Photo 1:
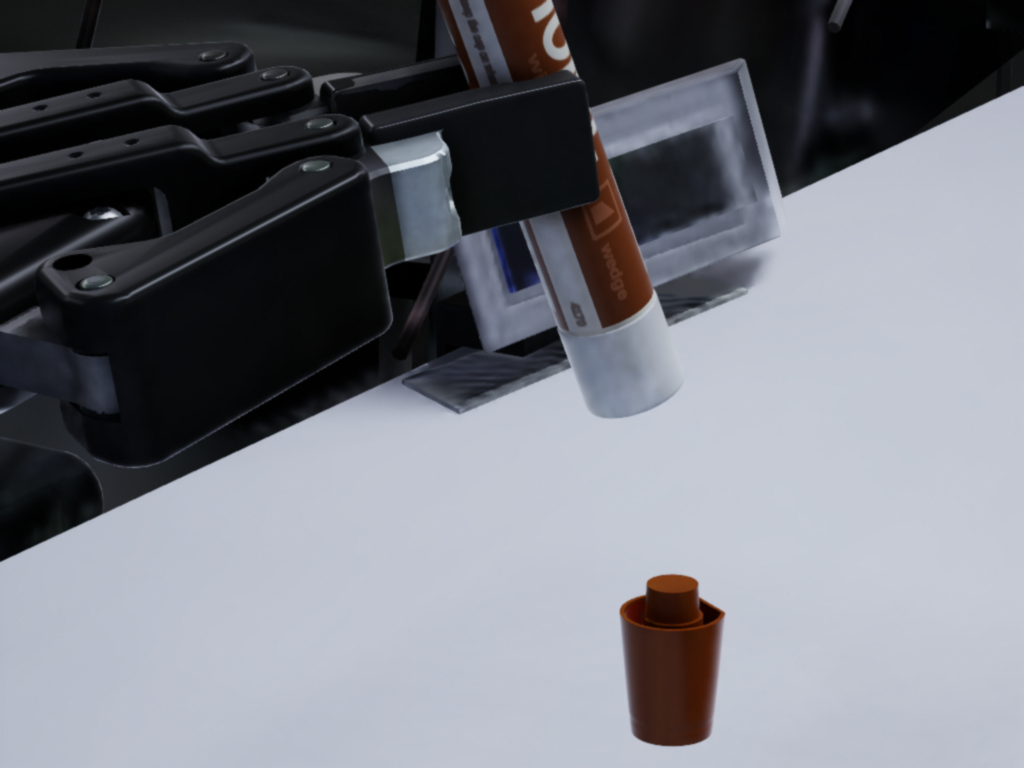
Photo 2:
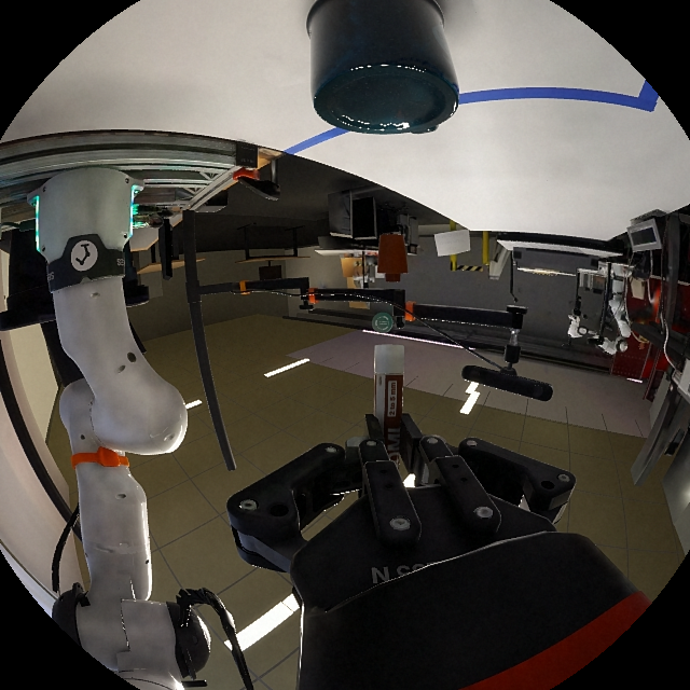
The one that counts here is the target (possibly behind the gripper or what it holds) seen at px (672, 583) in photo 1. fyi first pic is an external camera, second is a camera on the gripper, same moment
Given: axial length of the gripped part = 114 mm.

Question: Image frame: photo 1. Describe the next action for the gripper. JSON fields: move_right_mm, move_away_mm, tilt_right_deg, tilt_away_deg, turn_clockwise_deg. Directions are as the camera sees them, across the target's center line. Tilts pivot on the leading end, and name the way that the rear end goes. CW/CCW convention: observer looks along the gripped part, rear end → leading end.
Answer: {"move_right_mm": 6.5, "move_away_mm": 6.3, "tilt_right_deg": 18, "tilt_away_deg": 11, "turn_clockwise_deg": 0}
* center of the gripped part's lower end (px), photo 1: [635, 390]
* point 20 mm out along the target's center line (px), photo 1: [673, 475]
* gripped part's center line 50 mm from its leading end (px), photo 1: [543, 136]
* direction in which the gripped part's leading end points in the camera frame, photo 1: [0.32, 0.84, 0.44]
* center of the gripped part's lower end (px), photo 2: [389, 345]
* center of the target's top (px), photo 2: [392, 281]
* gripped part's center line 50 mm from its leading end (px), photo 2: [387, 428]
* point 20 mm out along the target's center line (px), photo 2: [393, 314]
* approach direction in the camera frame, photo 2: [-0.04, -0.96, -0.28]
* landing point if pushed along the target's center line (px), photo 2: [389, 282]
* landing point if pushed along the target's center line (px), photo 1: [634, 596]

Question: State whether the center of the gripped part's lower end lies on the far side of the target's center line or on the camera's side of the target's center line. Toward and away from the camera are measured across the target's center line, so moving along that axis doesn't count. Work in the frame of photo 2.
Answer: camera's side
